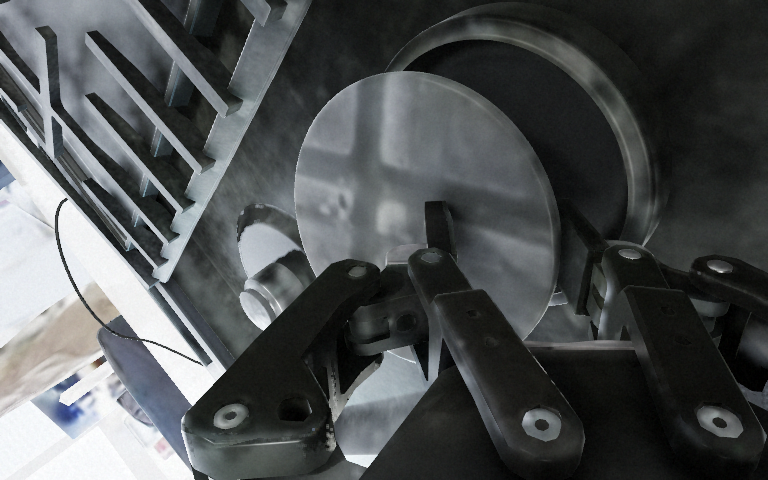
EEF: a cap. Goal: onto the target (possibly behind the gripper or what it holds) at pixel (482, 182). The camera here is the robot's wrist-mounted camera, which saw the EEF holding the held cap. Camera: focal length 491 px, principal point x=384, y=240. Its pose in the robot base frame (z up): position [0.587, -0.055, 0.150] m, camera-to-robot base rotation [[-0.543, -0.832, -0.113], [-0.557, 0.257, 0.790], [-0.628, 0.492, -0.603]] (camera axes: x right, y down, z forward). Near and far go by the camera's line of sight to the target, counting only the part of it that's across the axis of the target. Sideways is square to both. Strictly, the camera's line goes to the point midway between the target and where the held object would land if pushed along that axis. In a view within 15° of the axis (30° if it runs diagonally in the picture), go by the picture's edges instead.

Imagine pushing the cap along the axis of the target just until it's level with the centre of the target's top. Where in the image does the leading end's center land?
x=460, y=188

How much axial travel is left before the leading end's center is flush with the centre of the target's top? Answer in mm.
34.7 mm

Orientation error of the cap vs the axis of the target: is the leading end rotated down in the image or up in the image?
down

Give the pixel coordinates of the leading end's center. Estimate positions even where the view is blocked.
x=411, y=228

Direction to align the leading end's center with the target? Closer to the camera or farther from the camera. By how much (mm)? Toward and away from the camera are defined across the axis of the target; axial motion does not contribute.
10.8 mm closer

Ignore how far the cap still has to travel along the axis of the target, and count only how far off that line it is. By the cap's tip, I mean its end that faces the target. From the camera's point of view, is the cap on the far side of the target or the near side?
The far side

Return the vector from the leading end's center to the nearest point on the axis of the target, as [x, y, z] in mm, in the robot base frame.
[-1.8, -11.3, 0.0]

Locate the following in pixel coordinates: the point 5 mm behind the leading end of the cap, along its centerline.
x=403, y=232

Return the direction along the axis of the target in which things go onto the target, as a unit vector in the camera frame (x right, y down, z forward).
[0.63, -0.49, 0.60]

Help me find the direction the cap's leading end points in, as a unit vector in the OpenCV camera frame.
[0.59, -0.32, 0.74]

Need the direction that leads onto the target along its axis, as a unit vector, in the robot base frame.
[0.00, 0.00, -1.00]

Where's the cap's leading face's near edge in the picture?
x=526, y=137

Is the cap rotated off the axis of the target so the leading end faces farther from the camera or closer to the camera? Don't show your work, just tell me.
farther

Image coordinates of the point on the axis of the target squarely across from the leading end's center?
x=432, y=224

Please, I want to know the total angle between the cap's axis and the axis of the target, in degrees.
13
